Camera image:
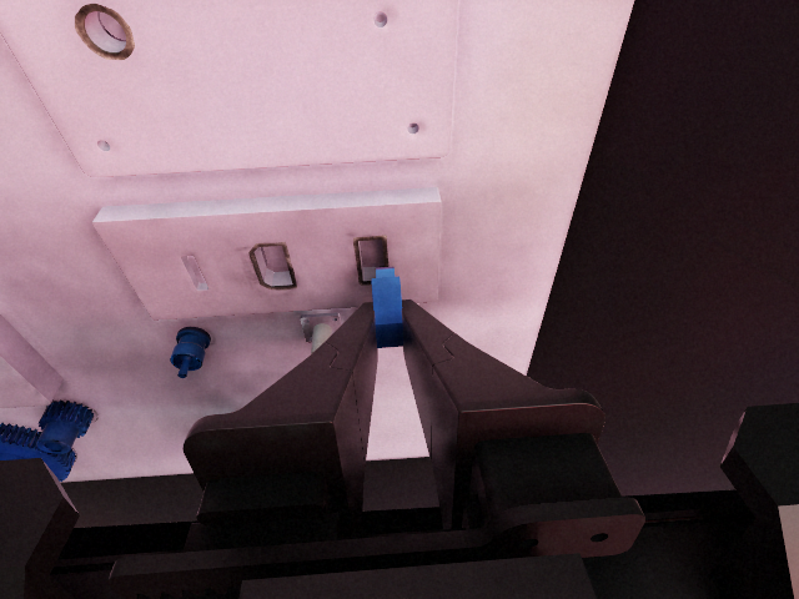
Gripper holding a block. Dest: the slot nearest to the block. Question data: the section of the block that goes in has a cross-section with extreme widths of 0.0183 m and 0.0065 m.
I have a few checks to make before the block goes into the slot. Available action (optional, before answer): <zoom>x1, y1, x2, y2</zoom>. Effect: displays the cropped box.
<zoom>280, 170, 480, 370</zoom>
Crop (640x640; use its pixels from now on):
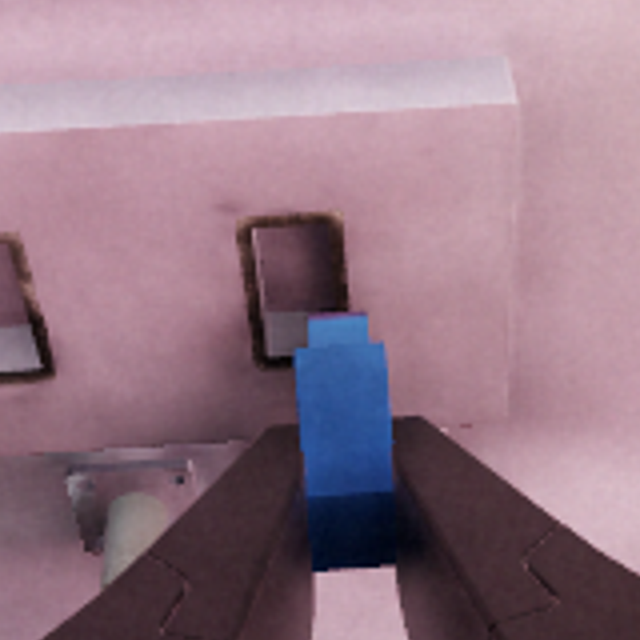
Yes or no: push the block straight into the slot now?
No. Swing the block's back end 11° away from the viewer, pivoting on its leading end. Move the block 4.8 mm to the left and 2.8 mm toward the viewer. Then push it straight in.
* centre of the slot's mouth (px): [296, 295]
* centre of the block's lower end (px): [342, 381]
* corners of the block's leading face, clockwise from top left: [307, 314], [366, 310], [375, 444], [319, 449]
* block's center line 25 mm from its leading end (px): [352, 523]
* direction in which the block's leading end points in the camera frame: [-0.06, -0.58, 0.81]
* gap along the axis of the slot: 11.8 mm
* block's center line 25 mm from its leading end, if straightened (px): [352, 556]
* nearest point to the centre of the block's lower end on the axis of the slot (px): [299, 366]
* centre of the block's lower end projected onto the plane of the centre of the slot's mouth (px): [338, 311]
